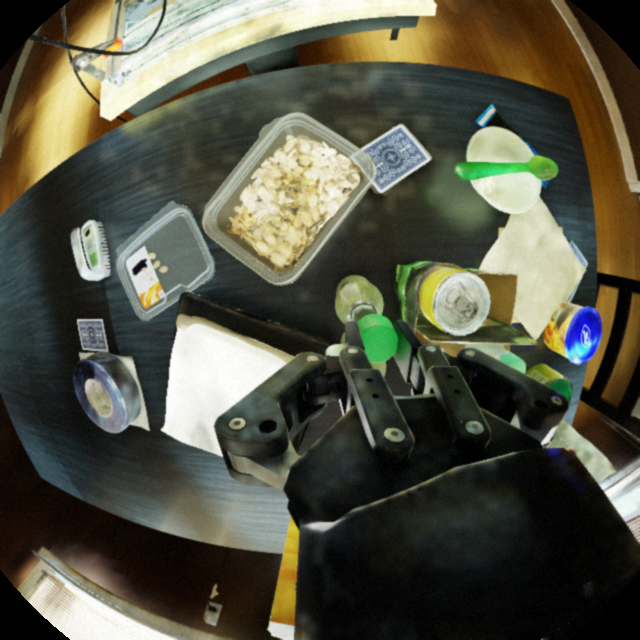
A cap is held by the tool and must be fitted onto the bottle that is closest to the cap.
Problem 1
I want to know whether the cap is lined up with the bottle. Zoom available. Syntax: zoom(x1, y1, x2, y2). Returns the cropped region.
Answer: zoom(340, 260, 440, 360)
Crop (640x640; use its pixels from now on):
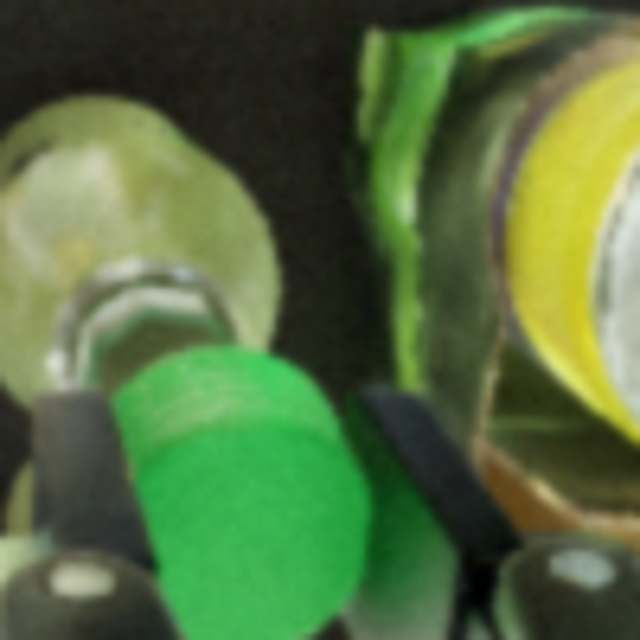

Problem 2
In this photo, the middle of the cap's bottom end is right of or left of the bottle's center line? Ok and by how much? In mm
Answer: 1.5 mm right

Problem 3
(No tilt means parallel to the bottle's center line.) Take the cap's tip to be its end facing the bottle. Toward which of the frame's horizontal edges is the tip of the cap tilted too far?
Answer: Toward the top edge

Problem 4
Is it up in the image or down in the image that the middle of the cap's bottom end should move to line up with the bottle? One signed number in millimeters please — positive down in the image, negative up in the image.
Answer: 0.7

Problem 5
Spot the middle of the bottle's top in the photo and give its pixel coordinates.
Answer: [164, 389]

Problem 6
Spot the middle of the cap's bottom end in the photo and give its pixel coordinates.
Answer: [210, 460]

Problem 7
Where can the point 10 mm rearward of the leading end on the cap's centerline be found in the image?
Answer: [227, 506]

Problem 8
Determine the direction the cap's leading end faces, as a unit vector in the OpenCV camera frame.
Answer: [0.00, -0.39, 0.92]

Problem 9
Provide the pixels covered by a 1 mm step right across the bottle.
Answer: 8.4

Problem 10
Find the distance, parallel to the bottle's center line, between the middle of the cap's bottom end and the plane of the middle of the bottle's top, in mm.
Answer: Hard to tell when looking along the axis: probably 27 to 49 mm. A side view would help.

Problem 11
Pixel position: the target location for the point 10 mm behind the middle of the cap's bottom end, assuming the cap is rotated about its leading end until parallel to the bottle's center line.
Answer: [222, 488]

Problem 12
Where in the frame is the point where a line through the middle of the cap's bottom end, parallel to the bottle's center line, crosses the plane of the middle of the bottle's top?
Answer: [177, 383]

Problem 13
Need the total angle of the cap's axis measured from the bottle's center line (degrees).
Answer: 11
